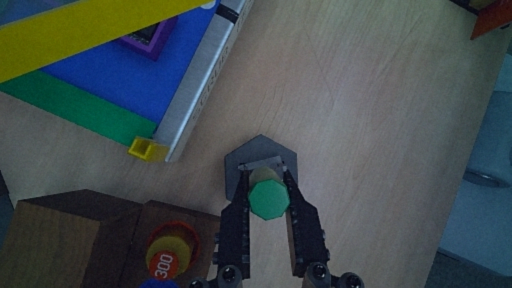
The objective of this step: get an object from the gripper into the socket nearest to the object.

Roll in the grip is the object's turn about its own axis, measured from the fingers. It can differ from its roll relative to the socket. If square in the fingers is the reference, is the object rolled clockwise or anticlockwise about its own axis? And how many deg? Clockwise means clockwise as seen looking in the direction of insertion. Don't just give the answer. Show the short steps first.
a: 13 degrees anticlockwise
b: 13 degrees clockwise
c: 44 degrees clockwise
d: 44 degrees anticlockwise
Across its leading end, its midline runs from x=240, y=178 to x=283, y=167
Square in the fingers, that would run from x=239, y=173 to x=283, y=172
So it's rolled about 13° anticlockwise
So: a
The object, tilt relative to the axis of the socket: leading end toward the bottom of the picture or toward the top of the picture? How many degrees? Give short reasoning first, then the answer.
Leading end at x=261, y=172
50 mm back along its center line: x=264, y=180
If it were straight, that would be at x=272, y=176
The difference has a component of 3.6 px toward the bottom of the picture
At about 1.36 px/mm, that's 3.6 / 1.36 = 2.6 mm
Its back end leans asin(2.6 / 50) = 3° that way, so its leading end points toward the top of the picture
So: 3 degrees up
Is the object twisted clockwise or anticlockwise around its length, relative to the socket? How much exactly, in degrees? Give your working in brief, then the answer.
Across its leading end, its midline runs from x=240, y=178 to x=283, y=167
Matched to the socket, that would run from x=239, y=173 to x=283, y=171
So it's rolled about 12° anticlockwise
So: 12 degrees anticlockwise
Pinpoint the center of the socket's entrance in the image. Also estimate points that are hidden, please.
x=262, y=175
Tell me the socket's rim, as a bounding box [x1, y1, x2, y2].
[239, 161, 285, 191]
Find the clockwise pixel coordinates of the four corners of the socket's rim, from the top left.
x=239, y=163, x=284, y=161, x=285, y=188, x=240, y=191
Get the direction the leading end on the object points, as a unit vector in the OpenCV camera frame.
[-0.02, -0.01, 1.00]
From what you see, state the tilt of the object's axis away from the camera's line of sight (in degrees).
7
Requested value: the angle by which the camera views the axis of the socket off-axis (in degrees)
11
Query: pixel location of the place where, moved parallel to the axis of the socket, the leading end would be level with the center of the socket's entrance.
x=260, y=172
